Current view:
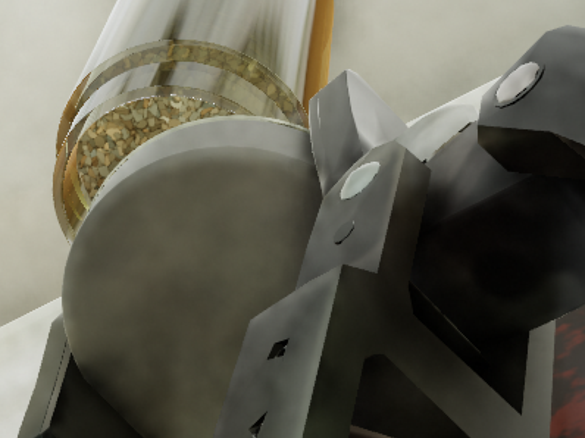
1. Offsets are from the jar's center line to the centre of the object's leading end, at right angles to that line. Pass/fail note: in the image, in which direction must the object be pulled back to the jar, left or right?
Left
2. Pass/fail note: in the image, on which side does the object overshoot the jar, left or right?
Right
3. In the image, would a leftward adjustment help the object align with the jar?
Yes
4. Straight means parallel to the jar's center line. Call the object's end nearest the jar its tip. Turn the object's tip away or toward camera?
toward
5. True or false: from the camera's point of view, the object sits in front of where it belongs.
True
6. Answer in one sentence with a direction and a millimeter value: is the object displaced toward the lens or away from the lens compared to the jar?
It is displaced 6.1 mm toward the lens.
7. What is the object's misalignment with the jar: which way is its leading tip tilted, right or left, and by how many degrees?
Right, 2 degrees
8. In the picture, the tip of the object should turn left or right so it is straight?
left
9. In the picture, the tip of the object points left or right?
right
